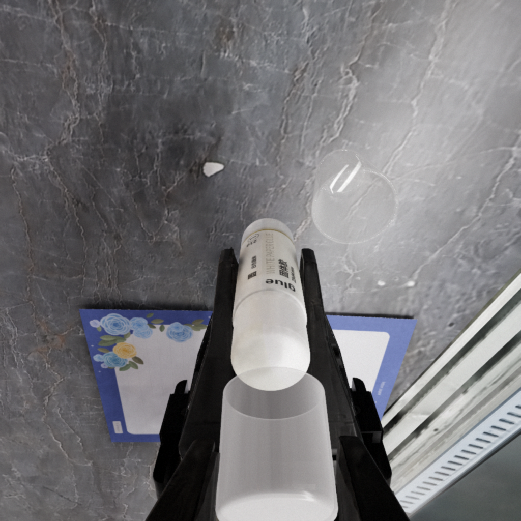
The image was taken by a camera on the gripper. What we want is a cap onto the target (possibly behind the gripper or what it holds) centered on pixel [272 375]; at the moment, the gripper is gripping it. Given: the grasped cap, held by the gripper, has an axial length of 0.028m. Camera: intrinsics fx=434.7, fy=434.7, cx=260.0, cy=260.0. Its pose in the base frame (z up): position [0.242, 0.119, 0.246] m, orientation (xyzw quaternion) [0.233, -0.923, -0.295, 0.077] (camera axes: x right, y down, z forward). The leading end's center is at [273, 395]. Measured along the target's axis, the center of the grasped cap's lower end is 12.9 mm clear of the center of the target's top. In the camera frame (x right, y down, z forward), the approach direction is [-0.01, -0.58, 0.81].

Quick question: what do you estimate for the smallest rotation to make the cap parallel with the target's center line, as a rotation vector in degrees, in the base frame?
[6, 3, 0]
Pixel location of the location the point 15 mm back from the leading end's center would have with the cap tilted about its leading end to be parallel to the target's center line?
[275, 451]
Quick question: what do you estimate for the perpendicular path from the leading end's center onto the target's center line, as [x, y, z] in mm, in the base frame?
[-4.1, 7.0, 0.0]
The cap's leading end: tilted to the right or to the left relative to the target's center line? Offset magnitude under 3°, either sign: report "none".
none
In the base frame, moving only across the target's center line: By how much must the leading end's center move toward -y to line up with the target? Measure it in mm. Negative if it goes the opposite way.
-7.0
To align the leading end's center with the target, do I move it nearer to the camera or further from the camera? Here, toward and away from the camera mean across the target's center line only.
Further
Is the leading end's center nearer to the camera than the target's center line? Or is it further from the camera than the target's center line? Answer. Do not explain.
Nearer
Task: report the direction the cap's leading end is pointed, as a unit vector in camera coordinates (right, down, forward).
[0.00, -0.67, 0.74]
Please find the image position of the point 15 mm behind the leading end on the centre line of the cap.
[275, 455]
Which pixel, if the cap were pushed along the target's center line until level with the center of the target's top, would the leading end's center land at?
[272, 356]
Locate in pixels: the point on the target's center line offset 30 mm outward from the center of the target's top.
[276, 479]
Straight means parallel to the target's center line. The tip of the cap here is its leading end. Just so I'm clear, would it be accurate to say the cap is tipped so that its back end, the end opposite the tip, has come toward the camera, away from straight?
No
